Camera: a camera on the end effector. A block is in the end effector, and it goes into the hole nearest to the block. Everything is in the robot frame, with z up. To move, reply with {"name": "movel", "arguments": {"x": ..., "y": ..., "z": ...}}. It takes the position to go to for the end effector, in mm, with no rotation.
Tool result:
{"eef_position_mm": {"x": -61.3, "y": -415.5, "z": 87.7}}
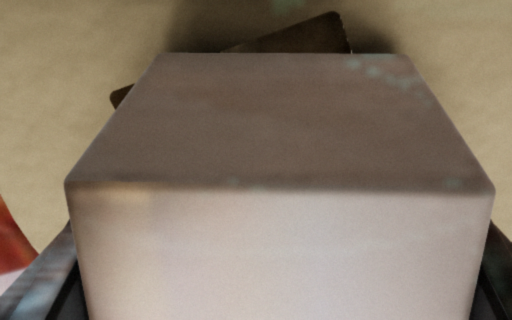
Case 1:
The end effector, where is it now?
{"x": -61.3, "y": -415.5, "z": 87.7}
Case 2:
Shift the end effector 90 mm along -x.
{"name": "movel", "arguments": {"x": -151.3, "y": -415.5, "z": 87.7}}
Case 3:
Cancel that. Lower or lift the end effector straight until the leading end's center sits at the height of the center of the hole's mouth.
{"name": "movel", "arguments": {"x": -61.3, "y": -415.5, "z": 84.3}}
